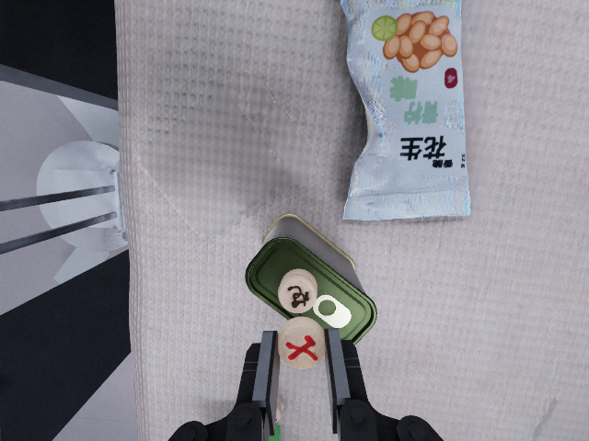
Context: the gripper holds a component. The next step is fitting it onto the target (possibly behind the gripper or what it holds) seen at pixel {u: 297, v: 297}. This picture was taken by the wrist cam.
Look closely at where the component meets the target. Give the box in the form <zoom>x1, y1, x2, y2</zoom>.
<zoom>230, 260, 350, 380</zoom>
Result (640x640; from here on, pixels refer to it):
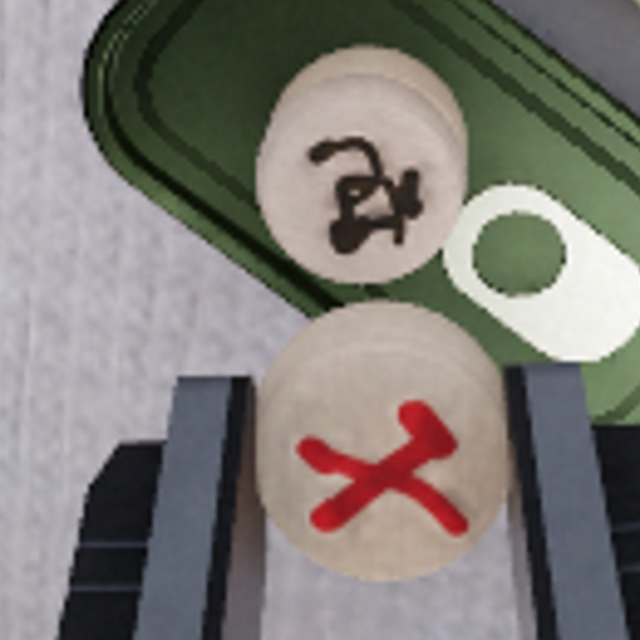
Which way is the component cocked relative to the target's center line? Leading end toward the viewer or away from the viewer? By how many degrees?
4 degrees away
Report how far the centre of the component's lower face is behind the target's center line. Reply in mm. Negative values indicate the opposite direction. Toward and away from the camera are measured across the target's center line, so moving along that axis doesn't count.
6
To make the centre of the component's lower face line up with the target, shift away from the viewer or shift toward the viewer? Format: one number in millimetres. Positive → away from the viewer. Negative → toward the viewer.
-6
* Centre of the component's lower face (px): (382, 410)
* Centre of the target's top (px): (360, 196)
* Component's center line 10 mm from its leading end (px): (382, 467)
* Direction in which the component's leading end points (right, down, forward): [0.03, -0.13, 0.99]
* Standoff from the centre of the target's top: 34 mm
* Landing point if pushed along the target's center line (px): (384, 243)
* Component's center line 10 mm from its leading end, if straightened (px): (382, 474)
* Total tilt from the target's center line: 4 degrees
